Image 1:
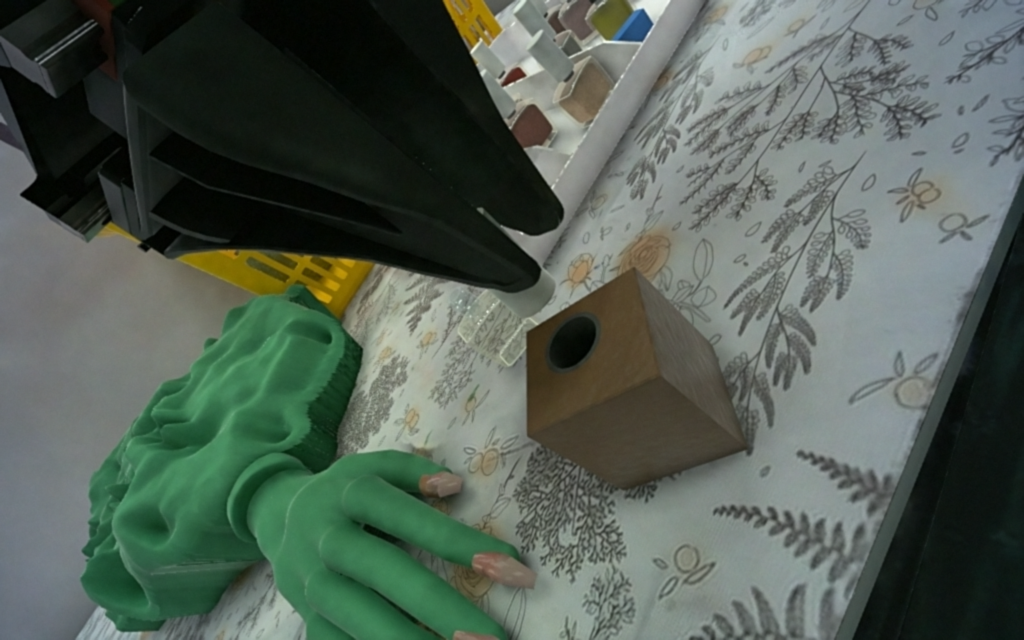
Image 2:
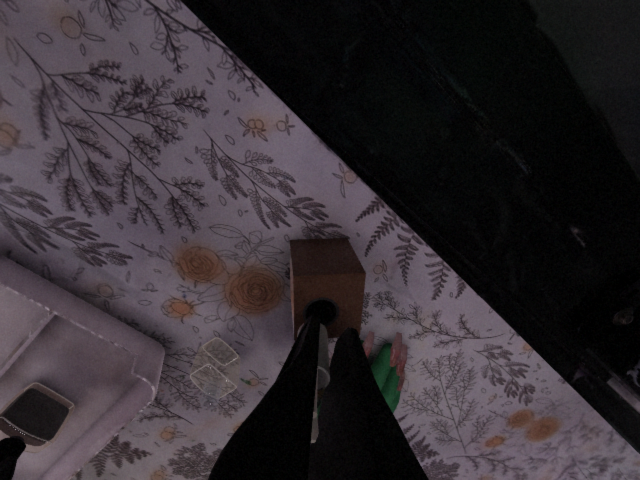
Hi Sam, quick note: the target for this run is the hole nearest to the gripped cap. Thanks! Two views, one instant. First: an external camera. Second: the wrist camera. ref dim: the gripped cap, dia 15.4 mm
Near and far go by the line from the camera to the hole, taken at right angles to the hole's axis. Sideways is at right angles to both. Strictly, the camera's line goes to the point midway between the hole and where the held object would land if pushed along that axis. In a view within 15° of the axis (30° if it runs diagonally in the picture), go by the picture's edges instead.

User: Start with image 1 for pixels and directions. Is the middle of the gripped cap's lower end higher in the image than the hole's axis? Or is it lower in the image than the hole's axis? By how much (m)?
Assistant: 0.0038 m higher

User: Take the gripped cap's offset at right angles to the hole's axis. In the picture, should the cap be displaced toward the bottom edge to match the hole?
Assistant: Yes

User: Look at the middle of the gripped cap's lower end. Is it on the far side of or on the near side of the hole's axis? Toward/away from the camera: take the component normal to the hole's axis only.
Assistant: far side

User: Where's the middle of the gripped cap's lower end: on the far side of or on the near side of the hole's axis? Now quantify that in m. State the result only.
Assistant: 0.0056 m to the far side

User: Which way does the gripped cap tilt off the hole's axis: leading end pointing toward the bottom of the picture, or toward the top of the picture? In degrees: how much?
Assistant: 4.0° down
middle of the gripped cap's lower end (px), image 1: (537, 298)
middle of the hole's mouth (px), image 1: (571, 342)
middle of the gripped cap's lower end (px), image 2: (312, 332)
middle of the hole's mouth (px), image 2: (321, 313)
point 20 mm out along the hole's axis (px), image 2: (326, 337)
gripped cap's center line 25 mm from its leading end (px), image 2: (312, 369)
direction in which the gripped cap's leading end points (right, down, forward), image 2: [-0.02, -0.39, 0.92]
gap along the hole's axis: 0.0158 m
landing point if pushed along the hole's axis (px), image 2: (309, 313)
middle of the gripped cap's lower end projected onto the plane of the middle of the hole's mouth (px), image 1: (570, 325)
